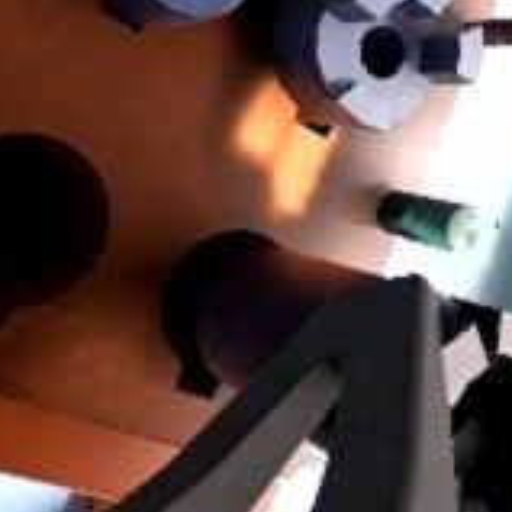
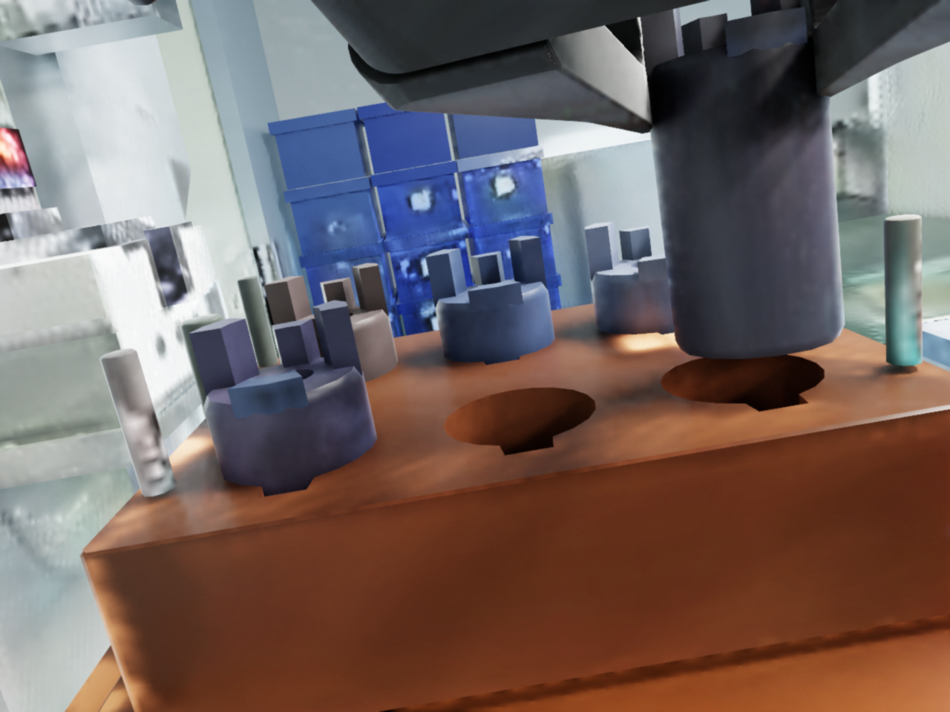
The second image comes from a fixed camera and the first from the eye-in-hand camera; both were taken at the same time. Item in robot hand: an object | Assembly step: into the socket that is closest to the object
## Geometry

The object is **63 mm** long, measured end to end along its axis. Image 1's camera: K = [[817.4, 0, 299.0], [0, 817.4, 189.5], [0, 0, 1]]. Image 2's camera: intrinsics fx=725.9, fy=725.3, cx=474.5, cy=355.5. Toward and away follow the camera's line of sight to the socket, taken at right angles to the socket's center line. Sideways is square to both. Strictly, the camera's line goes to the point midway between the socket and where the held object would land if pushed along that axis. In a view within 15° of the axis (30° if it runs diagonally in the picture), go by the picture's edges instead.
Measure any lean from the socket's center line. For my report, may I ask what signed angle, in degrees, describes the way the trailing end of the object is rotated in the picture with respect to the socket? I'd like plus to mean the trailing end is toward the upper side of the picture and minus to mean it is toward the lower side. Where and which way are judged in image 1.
+2°
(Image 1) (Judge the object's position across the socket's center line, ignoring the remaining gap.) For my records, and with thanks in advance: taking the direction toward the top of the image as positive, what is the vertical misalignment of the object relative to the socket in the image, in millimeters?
+2.6 mm
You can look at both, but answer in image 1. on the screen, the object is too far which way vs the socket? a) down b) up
b
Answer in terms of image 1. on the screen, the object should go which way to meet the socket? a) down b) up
a
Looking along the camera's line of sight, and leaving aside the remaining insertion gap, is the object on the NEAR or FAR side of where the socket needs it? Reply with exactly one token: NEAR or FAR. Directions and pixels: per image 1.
FAR
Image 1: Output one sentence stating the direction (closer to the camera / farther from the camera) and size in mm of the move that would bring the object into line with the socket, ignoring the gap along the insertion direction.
Move it 3.2 mm closer to the camera.
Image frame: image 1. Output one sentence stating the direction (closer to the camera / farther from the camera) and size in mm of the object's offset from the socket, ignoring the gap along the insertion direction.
The object is 3.2 mm farther from the camera.
